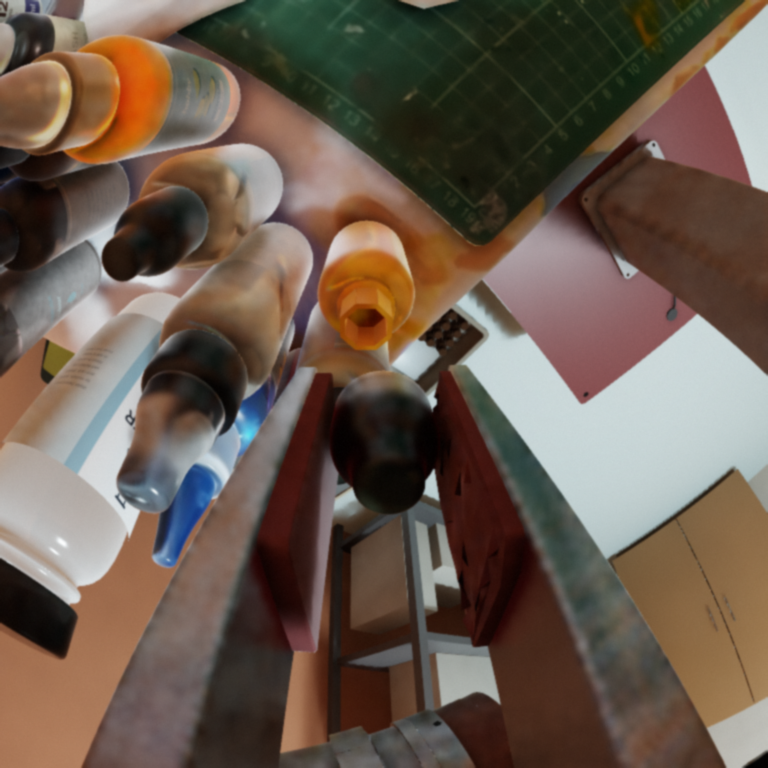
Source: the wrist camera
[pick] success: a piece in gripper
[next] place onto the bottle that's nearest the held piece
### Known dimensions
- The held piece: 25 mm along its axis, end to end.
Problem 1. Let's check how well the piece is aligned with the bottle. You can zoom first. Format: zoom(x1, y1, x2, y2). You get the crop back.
zoom(150, 230, 540, 620)
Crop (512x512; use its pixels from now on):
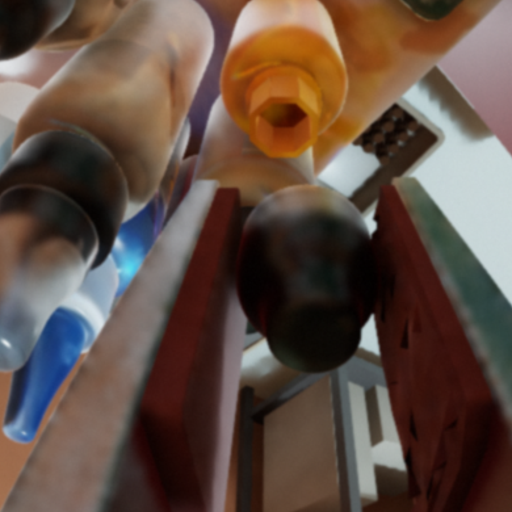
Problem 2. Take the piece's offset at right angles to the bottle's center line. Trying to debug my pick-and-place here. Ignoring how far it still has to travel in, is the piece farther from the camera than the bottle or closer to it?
Farther
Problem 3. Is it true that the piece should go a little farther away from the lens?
No
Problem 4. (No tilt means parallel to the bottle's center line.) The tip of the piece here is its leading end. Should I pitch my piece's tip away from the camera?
No.
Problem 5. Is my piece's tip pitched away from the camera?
Yes.
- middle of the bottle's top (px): (283, 128)
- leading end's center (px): (305, 245)
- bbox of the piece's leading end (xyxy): [241, 183, 369, 300]
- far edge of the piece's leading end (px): (306, 301)
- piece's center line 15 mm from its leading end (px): (308, 294)
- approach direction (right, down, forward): [-0.04, -0.59, 0.80]
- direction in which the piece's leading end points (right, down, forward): [-0.03, -0.32, 0.95]
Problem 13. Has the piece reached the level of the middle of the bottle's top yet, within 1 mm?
no
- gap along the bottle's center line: 34.5 mm
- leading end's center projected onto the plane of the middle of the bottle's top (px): (299, 133)
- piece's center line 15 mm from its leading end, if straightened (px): (309, 321)
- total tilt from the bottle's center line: 17.5 degrees
